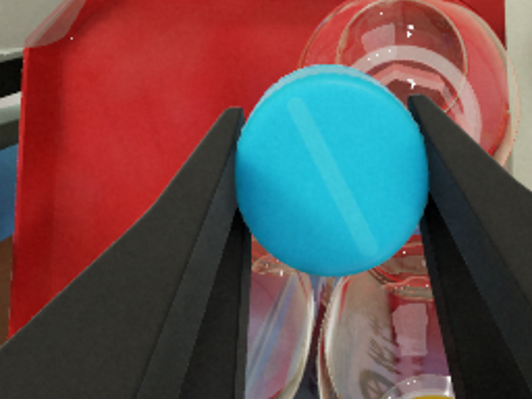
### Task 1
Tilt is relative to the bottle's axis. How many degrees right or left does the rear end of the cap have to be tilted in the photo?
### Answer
8° left.

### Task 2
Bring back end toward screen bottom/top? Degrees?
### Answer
Toward screen bottom, 2°

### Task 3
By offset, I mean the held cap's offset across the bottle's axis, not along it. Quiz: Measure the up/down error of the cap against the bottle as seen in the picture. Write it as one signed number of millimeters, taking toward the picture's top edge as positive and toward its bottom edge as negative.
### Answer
-1 mm

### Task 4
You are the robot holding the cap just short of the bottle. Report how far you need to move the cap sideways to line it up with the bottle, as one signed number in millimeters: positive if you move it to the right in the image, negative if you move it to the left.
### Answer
+13 mm

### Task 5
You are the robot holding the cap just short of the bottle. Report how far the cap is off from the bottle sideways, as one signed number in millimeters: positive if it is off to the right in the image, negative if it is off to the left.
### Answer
-13 mm
